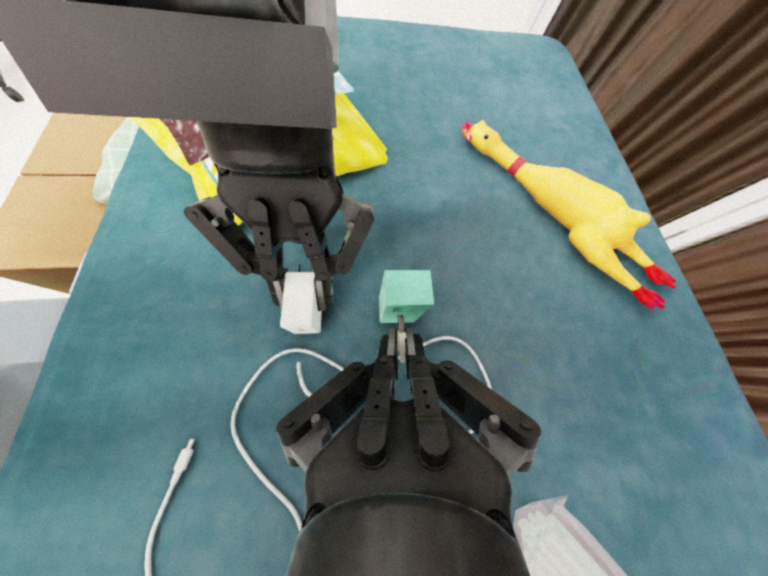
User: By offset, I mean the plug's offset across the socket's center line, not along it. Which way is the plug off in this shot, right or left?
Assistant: It's off to the right.
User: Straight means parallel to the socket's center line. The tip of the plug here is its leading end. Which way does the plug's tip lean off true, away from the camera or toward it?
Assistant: Toward
